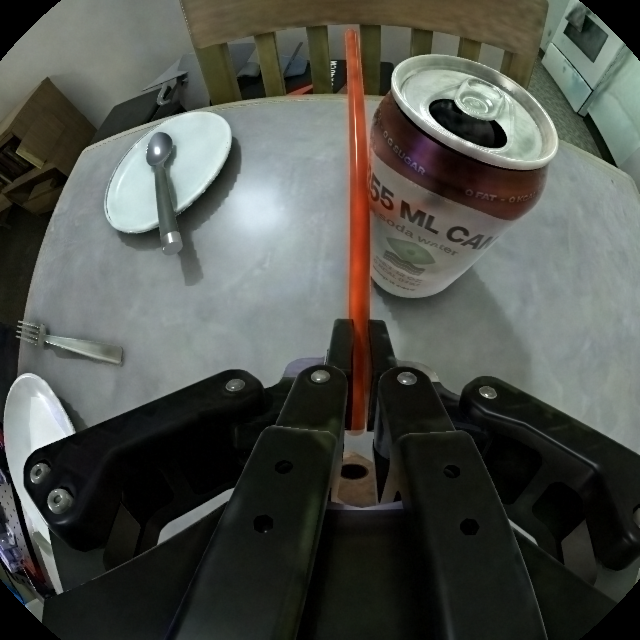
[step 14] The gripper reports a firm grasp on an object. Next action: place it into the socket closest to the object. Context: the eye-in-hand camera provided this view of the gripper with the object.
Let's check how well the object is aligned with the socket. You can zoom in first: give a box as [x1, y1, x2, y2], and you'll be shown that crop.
[300, 350, 440, 490]
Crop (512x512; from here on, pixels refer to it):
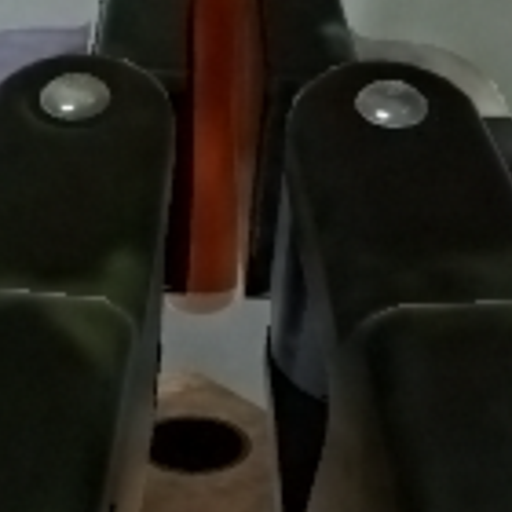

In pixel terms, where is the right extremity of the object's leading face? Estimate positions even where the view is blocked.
[236, 304]

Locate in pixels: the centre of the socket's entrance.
[192, 443]

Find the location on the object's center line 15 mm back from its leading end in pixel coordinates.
[206, 171]

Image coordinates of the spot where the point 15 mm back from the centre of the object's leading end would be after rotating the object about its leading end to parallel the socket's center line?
[204, 173]

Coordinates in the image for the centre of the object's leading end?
[198, 303]

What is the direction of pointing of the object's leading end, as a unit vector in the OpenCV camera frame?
[-0.03, 1.00, -0.04]

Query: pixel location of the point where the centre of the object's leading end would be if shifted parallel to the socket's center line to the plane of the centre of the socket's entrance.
[191, 433]

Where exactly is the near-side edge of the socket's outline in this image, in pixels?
[191, 470]

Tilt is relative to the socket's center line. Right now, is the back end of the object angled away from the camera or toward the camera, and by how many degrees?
Away from the camera, 4.0 degrees

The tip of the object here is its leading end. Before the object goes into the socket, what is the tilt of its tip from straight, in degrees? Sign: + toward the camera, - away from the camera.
+4.0°

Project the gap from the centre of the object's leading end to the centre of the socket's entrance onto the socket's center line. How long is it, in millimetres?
16.7 mm

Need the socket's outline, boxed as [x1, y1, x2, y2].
[141, 419, 243, 470]

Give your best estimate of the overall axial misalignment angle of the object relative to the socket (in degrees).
4.0
